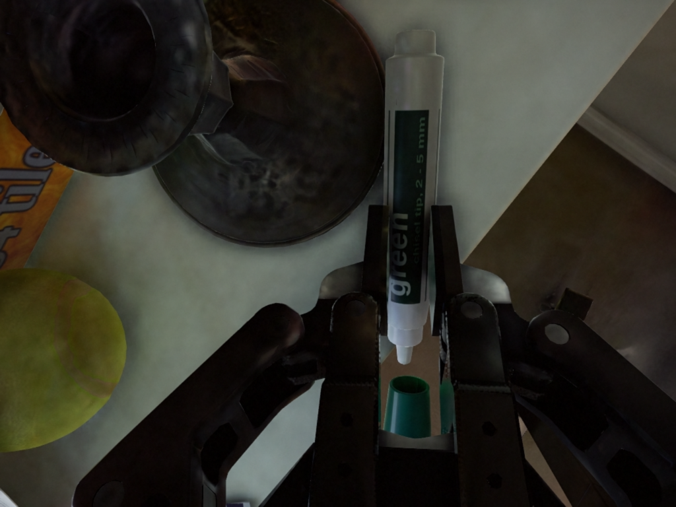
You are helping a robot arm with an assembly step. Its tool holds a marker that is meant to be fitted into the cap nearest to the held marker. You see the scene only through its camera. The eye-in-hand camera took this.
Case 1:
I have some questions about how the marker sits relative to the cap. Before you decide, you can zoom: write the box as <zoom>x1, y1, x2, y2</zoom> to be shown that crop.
<zoom>320, 280, 480, 440</zoom>
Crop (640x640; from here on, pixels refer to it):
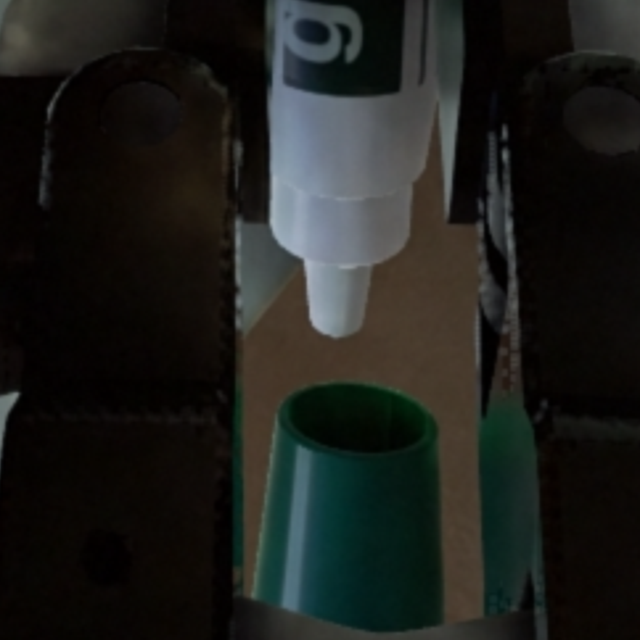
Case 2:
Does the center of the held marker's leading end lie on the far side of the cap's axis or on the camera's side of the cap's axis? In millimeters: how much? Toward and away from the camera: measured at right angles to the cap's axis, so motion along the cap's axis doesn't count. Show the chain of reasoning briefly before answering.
Leading end at (335, 338), cap at (357, 417)
Gap along the axis ≈ 5.5 mm
Pushed straight in, it lands at (333, 389)
Its miss has a component of 24.9 px away from the camera
Scale that way ≈ 4.95 px/mm
Offset = 24.9 / 4.95 = 5.0 mm
Final answer: far side, 5.0 mm
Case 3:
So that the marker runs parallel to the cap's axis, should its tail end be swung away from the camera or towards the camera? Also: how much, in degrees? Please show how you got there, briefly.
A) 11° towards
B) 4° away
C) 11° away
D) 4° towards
If it were straight, the marker would be seen about 65° from end-on
It's seen about 54° from end-on
Its tail end leans 65 - 54 = 11° towards the camera, so its leading end points away from the camera
Final answer: C
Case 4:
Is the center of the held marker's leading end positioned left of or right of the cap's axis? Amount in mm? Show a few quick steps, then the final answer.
Leading end at (335, 338), cap at (357, 417)
Gap along the axis ≈ 5.5 mm
Pushed straight in, it lands at (333, 389)
Its miss has a component of 25.4 px left
Scale that way ≈ 10.58 px/mm
Offset = 25.4 / 10.58 = 2.4 mm
Final answer: left, 2.4 mm
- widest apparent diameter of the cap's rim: 141 px
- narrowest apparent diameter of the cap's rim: 67 px
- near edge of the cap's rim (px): (356, 452)
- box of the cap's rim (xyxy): [288, 384, 427, 453]
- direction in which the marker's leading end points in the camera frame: [0.03, 0.93, 0.36]
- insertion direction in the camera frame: [-0.02, 0.98, 0.19]
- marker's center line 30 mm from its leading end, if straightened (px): (350, 40)
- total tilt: 11°
